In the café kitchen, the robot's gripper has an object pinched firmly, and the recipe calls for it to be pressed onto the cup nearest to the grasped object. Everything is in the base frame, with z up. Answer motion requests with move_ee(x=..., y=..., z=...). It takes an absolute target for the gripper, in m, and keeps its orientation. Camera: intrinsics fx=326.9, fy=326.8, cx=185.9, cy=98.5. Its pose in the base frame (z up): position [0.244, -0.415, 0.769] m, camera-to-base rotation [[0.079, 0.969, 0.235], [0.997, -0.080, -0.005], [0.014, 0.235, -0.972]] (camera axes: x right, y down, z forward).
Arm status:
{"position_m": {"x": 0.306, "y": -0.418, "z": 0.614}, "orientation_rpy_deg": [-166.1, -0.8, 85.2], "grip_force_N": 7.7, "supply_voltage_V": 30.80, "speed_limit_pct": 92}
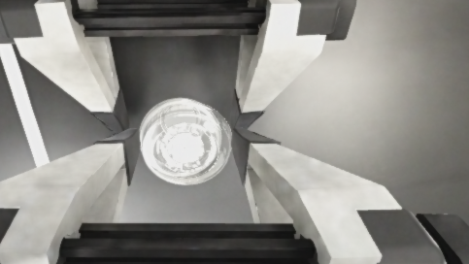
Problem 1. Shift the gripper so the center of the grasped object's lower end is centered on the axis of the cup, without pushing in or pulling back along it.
move_ee(x=0.306, y=-0.421, z=0.614)
